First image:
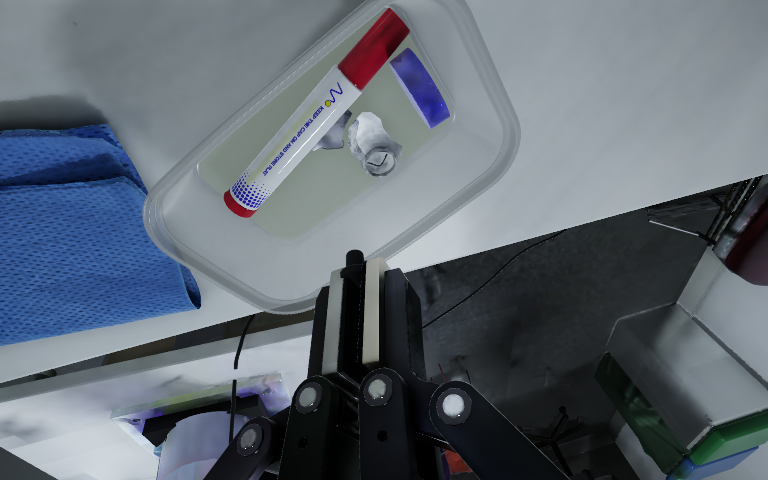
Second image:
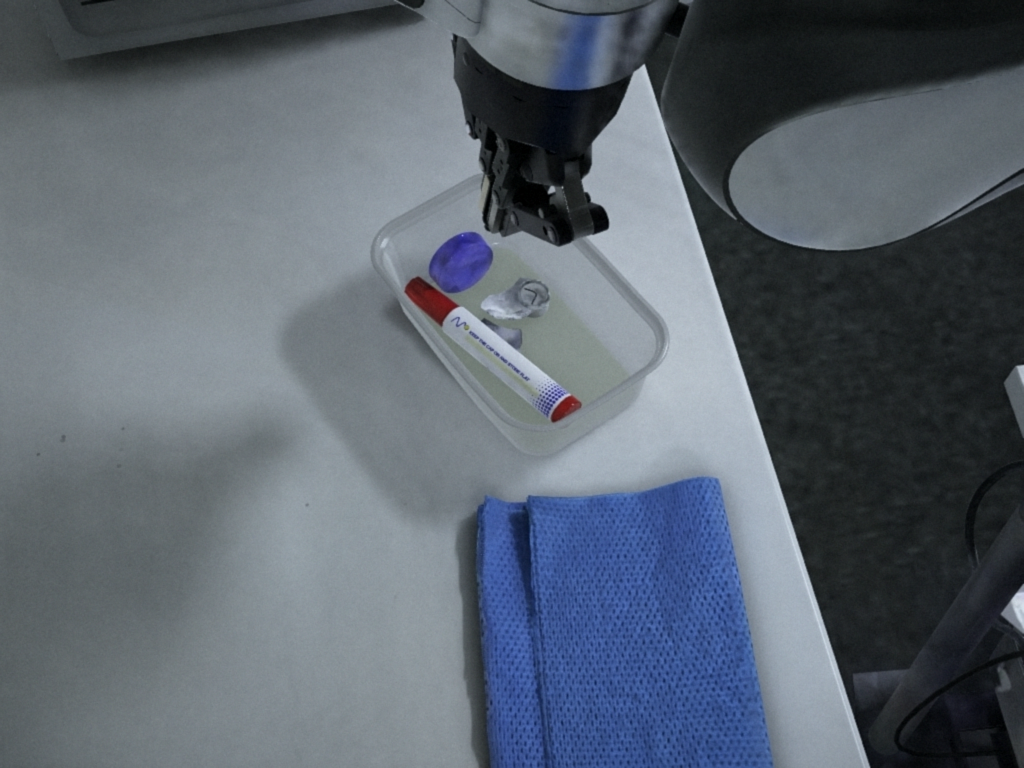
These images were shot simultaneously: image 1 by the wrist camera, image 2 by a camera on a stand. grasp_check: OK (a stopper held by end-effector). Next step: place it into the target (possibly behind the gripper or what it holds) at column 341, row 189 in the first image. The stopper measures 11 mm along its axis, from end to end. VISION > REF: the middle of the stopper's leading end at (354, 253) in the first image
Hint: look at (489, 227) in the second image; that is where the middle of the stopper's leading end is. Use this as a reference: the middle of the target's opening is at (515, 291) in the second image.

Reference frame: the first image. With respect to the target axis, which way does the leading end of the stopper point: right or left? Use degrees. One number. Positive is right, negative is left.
9
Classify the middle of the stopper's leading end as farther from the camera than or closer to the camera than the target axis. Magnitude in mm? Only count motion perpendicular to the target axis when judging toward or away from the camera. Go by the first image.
closer, 11.8 mm
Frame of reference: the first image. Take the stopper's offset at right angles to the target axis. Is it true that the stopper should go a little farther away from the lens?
Yes
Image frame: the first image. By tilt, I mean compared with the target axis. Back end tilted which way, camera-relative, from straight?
Away from the camera.
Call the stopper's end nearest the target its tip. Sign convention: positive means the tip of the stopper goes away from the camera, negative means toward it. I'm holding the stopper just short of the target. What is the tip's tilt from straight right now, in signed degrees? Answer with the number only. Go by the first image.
-11
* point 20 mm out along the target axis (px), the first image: (347, 212)
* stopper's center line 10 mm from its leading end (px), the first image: (355, 278)
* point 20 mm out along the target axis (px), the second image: (514, 270)
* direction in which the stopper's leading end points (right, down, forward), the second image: [-0.18, 0.42, 0.89]
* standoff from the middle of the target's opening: 60.8 mm
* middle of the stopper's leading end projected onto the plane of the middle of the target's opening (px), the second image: (495, 297)
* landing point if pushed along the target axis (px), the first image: (332, 168)
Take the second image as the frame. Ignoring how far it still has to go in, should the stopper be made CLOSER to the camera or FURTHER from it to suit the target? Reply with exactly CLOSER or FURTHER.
FURTHER
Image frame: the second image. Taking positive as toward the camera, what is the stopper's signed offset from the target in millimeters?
+2.6 mm
